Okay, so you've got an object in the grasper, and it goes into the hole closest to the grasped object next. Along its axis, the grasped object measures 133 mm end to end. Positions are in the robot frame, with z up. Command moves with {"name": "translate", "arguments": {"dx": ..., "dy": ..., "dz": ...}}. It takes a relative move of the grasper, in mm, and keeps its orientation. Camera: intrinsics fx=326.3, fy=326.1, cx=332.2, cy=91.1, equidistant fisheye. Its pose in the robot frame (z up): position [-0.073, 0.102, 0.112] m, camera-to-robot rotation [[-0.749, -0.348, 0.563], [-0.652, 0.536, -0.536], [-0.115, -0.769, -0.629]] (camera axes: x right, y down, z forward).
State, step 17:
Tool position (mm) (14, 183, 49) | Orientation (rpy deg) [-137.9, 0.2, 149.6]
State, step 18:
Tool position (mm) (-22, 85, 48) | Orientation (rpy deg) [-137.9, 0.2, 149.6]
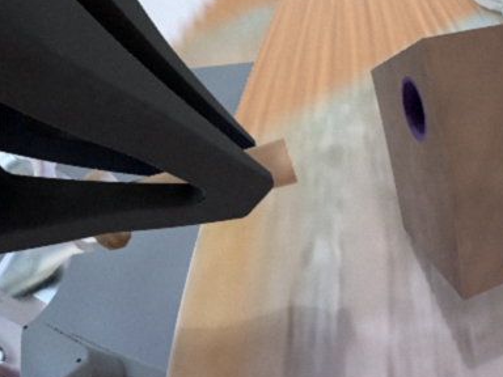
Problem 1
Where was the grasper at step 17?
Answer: (14, 183, 49)
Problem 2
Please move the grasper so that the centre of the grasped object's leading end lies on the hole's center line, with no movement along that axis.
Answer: {"name": "translate", "arguments": {"dx": 2, "dy": -2, "dz": 5}}
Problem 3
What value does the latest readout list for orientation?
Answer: [-137.9, 0.2, 149.6]
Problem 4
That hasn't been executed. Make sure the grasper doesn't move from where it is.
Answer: {"name": "translate", "arguments": {"dx": 0, "dy": 0, "dz": 0}}
